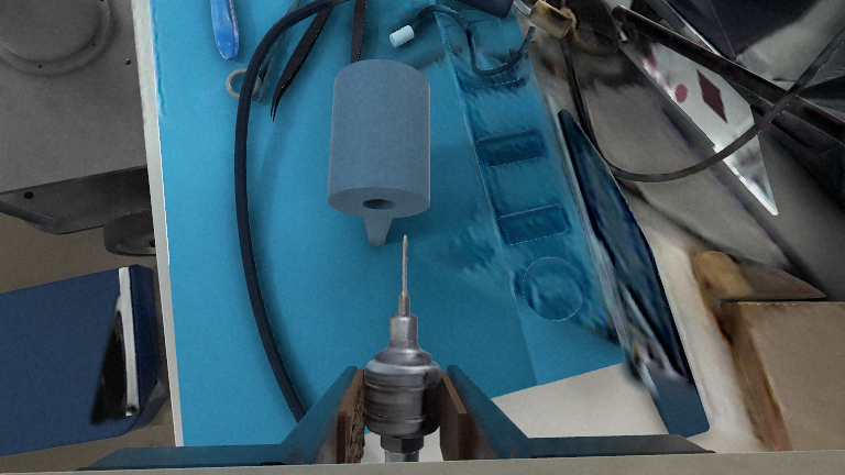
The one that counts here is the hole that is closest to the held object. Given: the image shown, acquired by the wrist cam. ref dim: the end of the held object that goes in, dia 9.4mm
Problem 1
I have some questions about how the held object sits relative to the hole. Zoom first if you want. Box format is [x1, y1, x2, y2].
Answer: [300, 160, 500, 360]
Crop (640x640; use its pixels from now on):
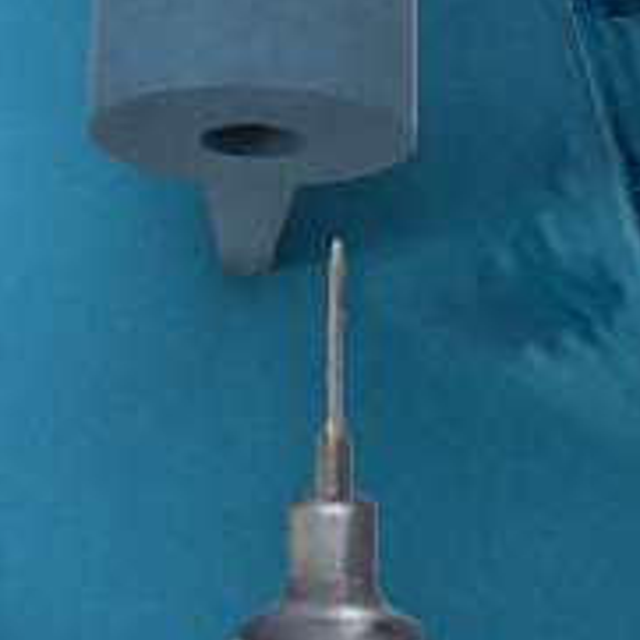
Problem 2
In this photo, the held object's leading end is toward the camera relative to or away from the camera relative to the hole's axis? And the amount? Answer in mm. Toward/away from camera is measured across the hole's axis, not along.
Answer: 13.0 mm toward
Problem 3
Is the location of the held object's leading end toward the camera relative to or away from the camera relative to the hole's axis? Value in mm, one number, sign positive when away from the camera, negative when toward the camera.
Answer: -13.0
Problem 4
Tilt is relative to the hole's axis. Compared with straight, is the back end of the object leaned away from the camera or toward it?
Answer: Away from the camera
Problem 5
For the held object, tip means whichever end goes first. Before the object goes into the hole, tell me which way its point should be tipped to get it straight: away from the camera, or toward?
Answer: Away
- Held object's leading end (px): (337, 237)
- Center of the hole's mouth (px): (253, 141)
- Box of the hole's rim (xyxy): [199, 124, 307, 157]
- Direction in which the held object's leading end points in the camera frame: [0.01, -1.00, 0.09]
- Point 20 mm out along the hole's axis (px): (248, 312)
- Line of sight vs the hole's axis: 72.3 deg
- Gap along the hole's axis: 14.3 mm
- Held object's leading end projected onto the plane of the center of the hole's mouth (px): (339, 106)
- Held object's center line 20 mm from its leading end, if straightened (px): (334, 431)
